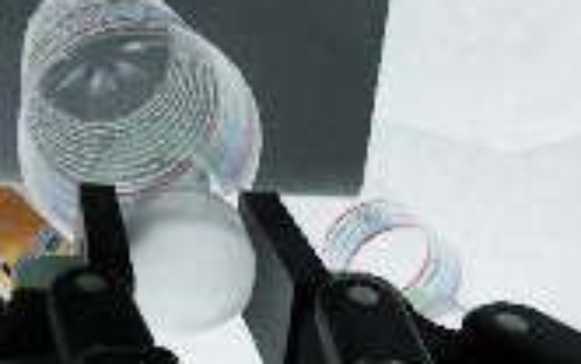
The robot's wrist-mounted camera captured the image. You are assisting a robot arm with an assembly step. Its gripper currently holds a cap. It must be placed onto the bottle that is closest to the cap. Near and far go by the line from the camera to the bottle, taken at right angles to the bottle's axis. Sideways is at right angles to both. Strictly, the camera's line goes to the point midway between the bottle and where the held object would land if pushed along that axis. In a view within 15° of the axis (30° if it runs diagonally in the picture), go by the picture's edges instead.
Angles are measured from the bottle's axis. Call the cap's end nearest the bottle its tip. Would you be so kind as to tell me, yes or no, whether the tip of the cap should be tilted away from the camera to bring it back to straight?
Yes

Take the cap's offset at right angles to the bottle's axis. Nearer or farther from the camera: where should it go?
nearer

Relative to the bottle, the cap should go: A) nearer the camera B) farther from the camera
A

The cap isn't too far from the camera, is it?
Yes, it is.
